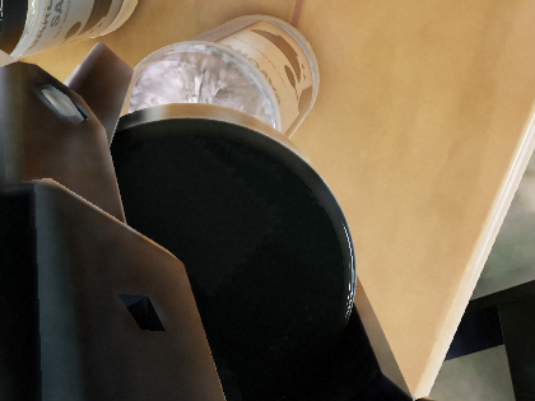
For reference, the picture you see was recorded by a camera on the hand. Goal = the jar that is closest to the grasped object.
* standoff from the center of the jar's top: 70.9 mm
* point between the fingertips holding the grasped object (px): (195, 198)
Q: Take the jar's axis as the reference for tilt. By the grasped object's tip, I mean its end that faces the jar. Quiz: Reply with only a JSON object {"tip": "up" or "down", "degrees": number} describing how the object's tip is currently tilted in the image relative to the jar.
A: {"tip": "down", "degrees": 3}
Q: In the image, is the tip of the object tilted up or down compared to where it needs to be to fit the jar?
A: down
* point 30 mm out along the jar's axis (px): (147, 167)
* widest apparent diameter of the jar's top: 172 px
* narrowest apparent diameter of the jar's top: 156 px
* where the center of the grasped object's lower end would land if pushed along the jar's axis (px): (281, 132)
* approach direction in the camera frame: [0.32, -0.38, 0.87]
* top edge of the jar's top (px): (191, 43)
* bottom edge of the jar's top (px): (191, 211)
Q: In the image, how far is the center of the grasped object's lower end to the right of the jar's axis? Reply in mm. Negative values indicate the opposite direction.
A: 23.1
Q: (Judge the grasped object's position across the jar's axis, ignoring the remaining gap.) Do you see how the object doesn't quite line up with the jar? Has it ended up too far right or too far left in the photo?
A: It's ended up too far right.
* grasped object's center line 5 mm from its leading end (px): (187, 267)
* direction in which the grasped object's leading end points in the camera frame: [-0.01, -0.35, 0.94]
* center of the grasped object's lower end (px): (187, 253)
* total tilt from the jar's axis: 19°
